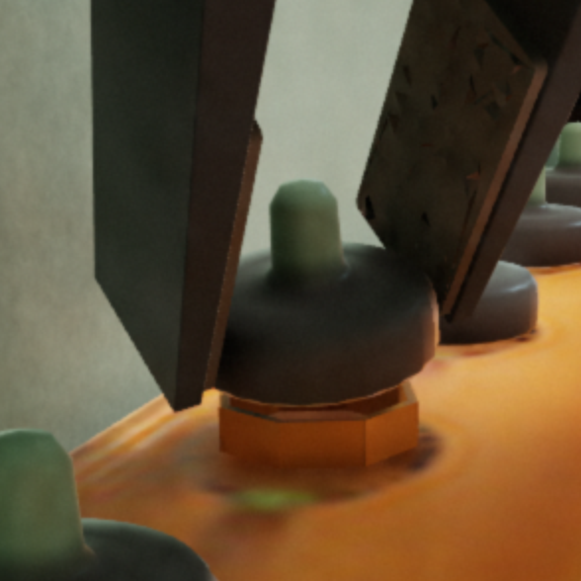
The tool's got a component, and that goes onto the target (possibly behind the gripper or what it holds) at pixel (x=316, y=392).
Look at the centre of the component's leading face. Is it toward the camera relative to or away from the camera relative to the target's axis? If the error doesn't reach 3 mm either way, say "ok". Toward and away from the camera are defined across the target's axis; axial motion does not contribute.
ok

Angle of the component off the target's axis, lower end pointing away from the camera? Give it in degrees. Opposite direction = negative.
11

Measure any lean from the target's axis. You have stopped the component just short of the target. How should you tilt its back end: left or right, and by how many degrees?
Right, 3°

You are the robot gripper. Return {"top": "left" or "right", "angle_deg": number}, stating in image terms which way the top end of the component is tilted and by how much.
{"top": "left", "angle_deg": 3}

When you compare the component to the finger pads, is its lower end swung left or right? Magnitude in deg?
0°
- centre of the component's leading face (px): (313, 351)
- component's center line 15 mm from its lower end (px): (306, 252)
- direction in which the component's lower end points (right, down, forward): [0.07, 0.83, 0.55]
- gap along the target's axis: 6.1 mm
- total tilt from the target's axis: 11°
